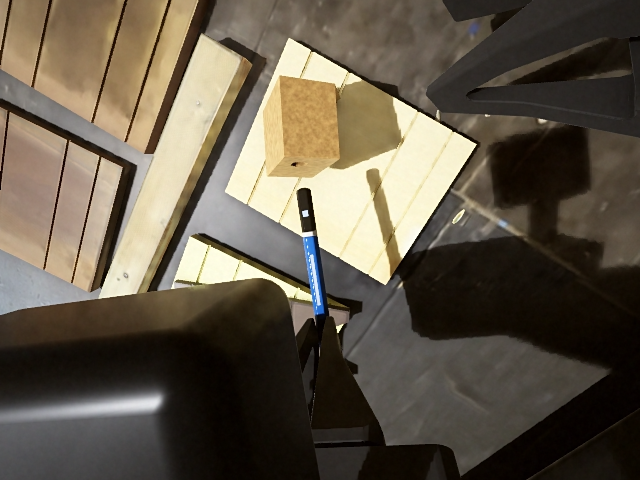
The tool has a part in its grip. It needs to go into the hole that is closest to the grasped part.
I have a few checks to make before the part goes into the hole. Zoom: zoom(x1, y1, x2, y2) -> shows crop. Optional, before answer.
zoom(250, 150, 360, 260)
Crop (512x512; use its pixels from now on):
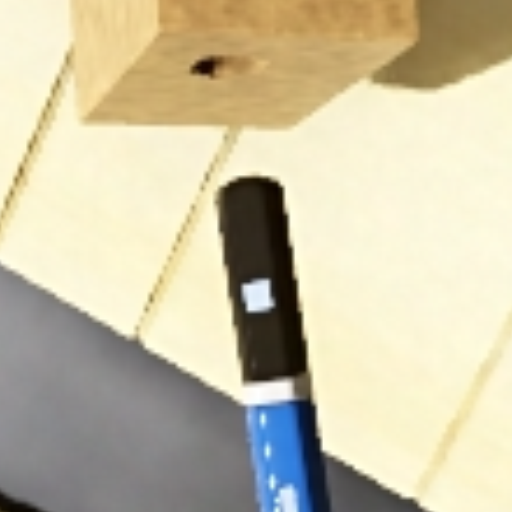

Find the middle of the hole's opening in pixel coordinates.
[228, 66]

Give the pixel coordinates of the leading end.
[246, 176]

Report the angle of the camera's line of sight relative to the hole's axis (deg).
75 degrees

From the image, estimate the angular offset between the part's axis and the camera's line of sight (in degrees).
84 degrees

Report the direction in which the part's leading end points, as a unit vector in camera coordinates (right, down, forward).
[-0.15, -0.99, -0.07]

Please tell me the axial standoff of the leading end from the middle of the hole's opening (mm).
12 mm

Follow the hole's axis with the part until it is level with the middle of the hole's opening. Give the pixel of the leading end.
[239, 74]

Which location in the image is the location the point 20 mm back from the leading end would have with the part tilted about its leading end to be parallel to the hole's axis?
[257, 353]

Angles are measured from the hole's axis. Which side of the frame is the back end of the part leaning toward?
Right

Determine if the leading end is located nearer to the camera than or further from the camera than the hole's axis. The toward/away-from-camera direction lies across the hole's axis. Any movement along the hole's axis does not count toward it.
Further

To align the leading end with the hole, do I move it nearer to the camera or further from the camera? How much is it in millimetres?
Nearer, 4 mm
